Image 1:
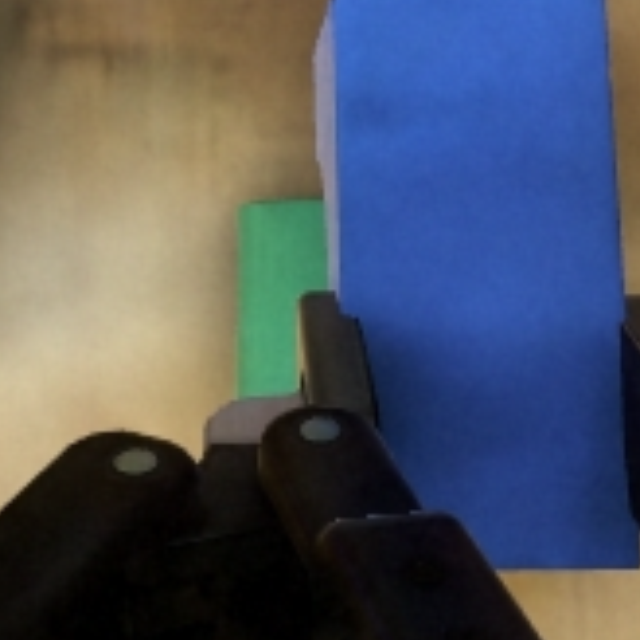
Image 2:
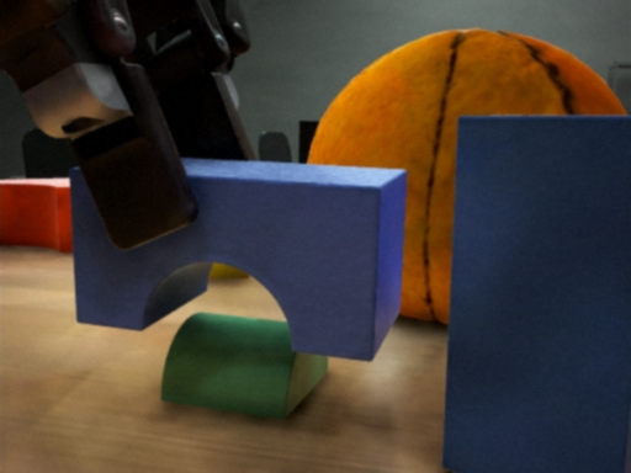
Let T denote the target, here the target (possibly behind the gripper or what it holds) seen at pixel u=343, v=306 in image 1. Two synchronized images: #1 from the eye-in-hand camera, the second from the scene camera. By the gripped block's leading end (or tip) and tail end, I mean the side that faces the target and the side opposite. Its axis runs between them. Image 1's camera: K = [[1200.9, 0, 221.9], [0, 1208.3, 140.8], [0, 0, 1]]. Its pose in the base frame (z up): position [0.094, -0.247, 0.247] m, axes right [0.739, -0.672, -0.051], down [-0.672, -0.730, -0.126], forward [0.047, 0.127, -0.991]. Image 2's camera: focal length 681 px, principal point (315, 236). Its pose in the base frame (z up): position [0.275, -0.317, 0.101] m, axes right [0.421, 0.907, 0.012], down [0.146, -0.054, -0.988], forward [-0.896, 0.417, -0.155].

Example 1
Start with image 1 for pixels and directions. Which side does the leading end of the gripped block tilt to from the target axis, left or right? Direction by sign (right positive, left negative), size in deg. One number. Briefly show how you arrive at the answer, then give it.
Leading end at (433, 279)
30 mm back along its center line: (471, 270)
If it were straight, that would be at (460, 276)
The difference has a component of 10.7 px right
At about 7.46 px/mm, that's 10.7 / 7.46 = 1.4 mm
Its tail end leans asin(1.4 / 30) = 3° that way, so its leading end points left
=> -3
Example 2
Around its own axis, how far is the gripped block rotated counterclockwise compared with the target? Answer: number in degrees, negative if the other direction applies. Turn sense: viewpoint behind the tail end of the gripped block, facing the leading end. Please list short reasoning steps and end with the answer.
Across its leading end, its midline runs from (423, 49) to (443, 522)
Matched to the target, that would run from (427, 49) to (439, 522)
So it's rolled about 1° counterclockwise
=> 1
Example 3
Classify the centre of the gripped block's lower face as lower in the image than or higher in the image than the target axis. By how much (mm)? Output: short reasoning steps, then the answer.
Leading end at (433, 279), target at (343, 306)
Gap along the axis ≈ 4.6 mm
Pushed straight on, it lands at (429, 279)
Its miss has a component of 27.2 px up in the image
Scale that way ≈ 6.19 px/mm
Offset = 27.2 / 6.19 = 4.4 mm
=> 4.4 mm higher
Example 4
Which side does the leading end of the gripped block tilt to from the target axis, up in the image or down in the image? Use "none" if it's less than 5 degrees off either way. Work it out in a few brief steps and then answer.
Leading end at (433, 279)
30 mm back along its center line: (471, 270)
If it were straight, that would be at (460, 276)
The difference has a component of 5.9 px up in the image
At about 7.49 px/mm, that's 5.9 / 7.49 = 0.8 mm
Its tail end leans asin(0.8 / 30) = 2° that way, so its leading end points down in the image
=> none
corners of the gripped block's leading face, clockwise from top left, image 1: (312, 51), (534, 48), (561, 520), (325, 524)
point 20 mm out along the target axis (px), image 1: (349, 308)
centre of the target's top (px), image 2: (250, 319)
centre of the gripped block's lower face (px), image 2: (244, 318)
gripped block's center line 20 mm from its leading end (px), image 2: (244, 242)
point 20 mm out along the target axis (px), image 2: (250, 249)
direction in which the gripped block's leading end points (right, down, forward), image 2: [-0.02, 0.98, 0.21]
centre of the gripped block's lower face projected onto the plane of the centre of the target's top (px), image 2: (244, 335)
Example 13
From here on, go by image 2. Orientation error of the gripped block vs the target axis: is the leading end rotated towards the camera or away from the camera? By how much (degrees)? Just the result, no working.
3 degrees away
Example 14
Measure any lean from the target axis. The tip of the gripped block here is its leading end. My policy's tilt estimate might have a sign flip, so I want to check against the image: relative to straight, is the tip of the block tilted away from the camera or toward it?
The tip is tilted away from the camera.
